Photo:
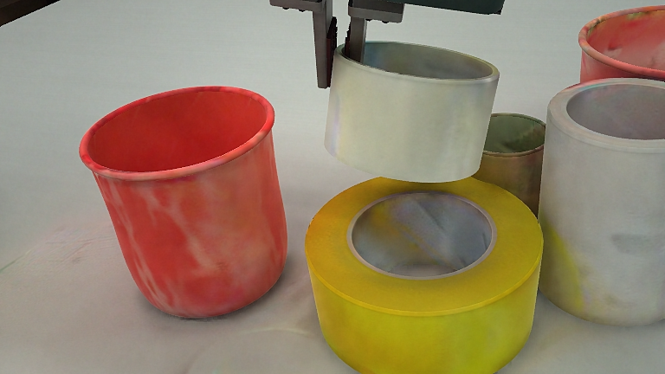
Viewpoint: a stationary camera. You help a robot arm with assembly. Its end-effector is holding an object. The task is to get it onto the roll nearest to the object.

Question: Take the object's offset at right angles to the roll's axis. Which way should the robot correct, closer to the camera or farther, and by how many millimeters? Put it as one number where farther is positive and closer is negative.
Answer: -26.9 mm
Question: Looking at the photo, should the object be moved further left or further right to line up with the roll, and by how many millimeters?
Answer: Further right, 9.0 mm
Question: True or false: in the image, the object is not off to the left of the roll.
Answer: False
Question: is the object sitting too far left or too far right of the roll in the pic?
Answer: too far left
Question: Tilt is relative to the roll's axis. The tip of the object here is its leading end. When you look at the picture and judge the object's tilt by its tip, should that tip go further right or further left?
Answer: The tip should go further right.
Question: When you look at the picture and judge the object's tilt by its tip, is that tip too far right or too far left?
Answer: The tip is too far left.
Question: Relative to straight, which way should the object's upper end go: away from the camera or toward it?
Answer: Its upper end should go toward the camera.
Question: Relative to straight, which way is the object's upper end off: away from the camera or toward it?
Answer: Its upper end is off away from the camera.
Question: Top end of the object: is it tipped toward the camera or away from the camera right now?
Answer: away
